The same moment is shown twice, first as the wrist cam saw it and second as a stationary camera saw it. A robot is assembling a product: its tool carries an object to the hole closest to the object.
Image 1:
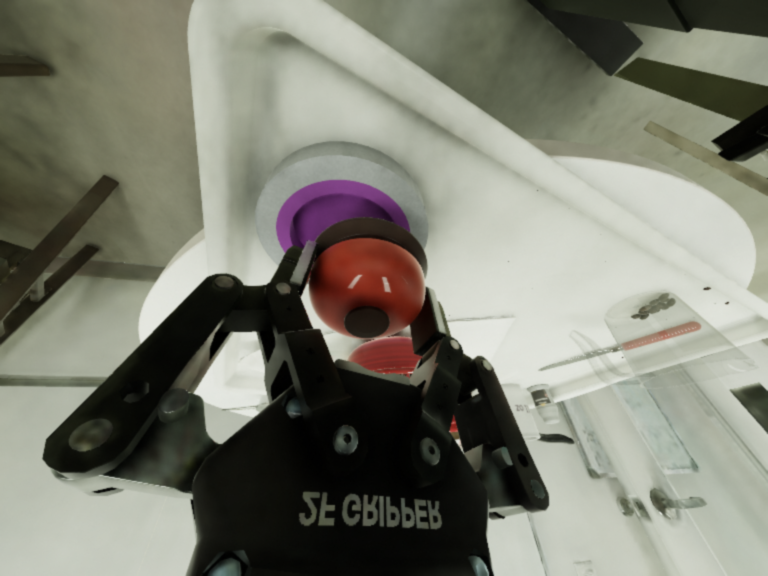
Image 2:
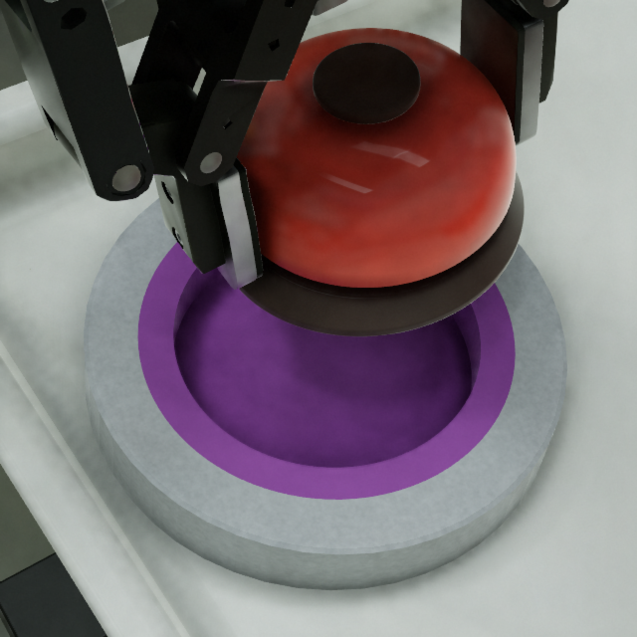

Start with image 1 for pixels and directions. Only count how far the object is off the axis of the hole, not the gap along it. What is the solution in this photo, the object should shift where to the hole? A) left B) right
A
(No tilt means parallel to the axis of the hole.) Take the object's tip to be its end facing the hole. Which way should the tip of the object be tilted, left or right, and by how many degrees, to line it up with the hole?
Left, 4 degrees
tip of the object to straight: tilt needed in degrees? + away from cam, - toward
-7°
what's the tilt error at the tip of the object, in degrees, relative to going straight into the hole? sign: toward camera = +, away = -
-7°
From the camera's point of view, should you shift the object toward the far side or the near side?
The far side
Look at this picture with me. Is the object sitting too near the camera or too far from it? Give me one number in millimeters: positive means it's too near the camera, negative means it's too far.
+3.9 mm
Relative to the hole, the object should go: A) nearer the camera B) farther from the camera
B
